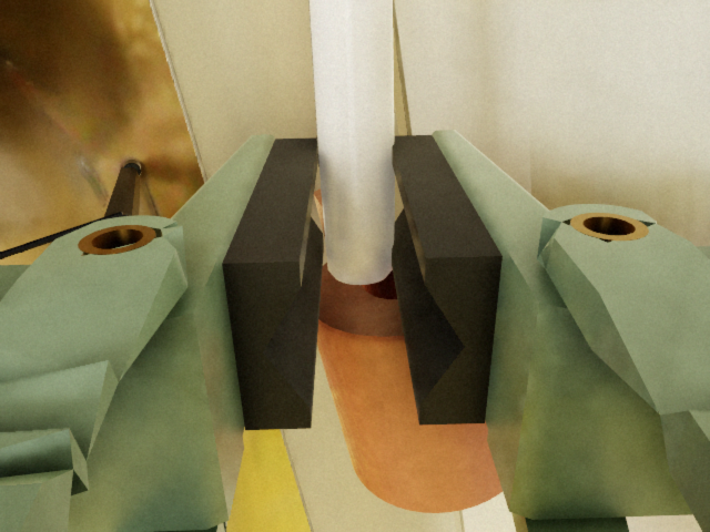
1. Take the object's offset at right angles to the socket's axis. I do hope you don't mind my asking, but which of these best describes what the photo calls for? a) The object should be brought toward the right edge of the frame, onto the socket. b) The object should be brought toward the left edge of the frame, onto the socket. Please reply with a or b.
a

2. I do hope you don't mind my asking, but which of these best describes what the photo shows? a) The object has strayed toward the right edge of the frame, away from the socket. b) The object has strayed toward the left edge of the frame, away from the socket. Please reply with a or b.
b

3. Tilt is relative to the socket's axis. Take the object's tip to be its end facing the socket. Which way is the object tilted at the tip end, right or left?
Left

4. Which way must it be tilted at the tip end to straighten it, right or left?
right

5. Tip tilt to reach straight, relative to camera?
4.8° away from the camera.

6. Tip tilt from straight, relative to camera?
4.8° toward the camera.
